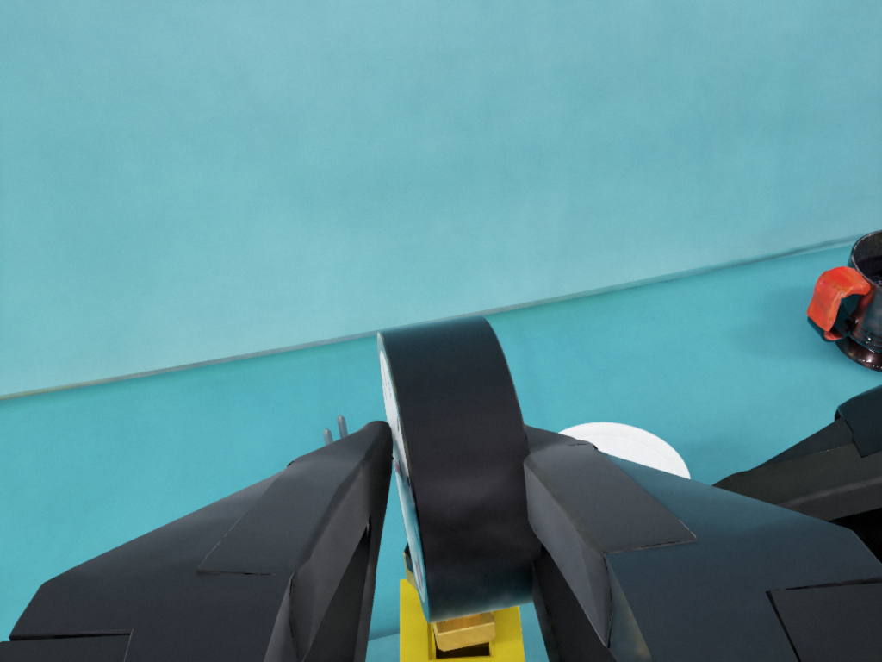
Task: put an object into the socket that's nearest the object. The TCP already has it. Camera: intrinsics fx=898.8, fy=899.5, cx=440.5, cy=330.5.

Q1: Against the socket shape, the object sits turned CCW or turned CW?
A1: CCW

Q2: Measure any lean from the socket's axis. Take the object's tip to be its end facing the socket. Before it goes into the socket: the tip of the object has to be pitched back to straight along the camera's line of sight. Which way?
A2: Away from the lens

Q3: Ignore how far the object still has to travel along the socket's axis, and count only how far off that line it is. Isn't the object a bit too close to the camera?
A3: Yes

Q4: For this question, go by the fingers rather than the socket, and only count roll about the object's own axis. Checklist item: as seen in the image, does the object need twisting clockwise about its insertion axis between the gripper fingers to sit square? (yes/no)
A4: Yes

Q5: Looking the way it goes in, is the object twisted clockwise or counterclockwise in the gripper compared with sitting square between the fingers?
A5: It's twisted counterclockwise in the gripper.
